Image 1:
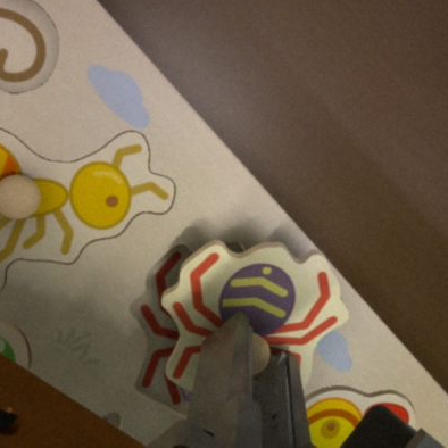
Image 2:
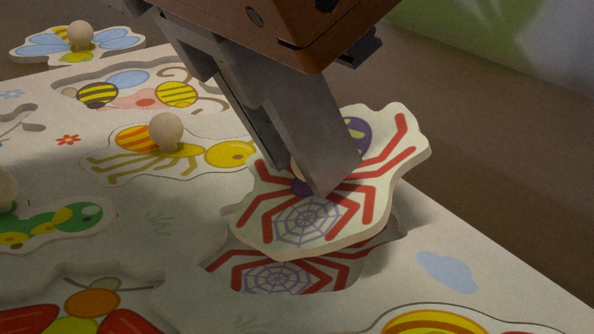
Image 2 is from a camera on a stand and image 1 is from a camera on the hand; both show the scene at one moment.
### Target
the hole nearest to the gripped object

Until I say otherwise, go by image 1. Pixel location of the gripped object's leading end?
(252, 323)
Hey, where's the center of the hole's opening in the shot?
(216, 329)
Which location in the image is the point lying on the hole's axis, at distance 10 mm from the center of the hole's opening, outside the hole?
(224, 339)
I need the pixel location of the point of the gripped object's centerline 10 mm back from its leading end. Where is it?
(254, 341)
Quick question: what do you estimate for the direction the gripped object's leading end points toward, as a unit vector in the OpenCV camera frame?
[-0.08, -0.43, 0.90]
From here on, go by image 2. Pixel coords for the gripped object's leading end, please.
(330, 178)
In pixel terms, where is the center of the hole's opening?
(302, 234)
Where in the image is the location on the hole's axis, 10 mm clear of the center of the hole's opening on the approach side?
(301, 205)
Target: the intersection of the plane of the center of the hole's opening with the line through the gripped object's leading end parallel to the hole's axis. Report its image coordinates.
(331, 224)
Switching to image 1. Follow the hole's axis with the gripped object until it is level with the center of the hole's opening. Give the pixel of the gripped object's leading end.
(238, 307)
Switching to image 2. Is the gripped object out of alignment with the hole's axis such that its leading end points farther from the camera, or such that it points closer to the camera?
Farther
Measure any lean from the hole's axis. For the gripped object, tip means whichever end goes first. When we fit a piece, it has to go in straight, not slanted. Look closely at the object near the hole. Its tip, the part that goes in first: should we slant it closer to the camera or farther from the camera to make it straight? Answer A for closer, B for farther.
A
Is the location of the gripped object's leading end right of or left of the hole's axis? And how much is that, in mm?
9.0 mm right
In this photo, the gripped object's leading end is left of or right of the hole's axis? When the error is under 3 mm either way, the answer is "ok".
Right
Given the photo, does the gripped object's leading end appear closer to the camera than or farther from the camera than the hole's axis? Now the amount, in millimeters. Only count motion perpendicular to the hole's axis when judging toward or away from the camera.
5.0 mm farther
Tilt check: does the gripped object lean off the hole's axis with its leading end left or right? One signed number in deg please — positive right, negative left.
17
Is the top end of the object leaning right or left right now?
Left
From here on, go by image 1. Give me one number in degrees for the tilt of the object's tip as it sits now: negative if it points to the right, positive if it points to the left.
-14°
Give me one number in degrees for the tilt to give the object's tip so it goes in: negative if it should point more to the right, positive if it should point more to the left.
+14°
